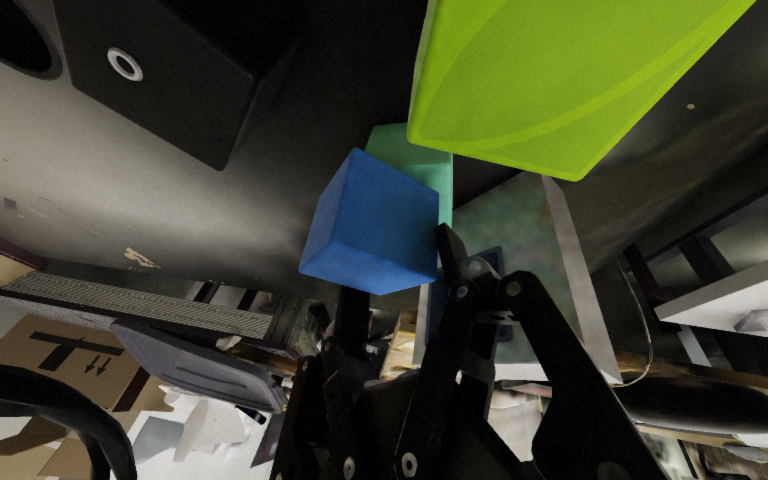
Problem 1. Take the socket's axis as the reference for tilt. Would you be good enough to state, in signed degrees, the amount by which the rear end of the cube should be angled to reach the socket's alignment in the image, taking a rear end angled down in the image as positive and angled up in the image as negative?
-9.0°
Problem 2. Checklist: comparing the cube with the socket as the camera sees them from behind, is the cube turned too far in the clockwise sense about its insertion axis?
Yes
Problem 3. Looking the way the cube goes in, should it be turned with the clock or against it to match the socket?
Against it
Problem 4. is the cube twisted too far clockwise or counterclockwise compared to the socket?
clockwise
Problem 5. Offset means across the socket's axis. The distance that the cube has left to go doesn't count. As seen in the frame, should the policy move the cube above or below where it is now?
Below
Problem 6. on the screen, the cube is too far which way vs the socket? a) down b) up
b
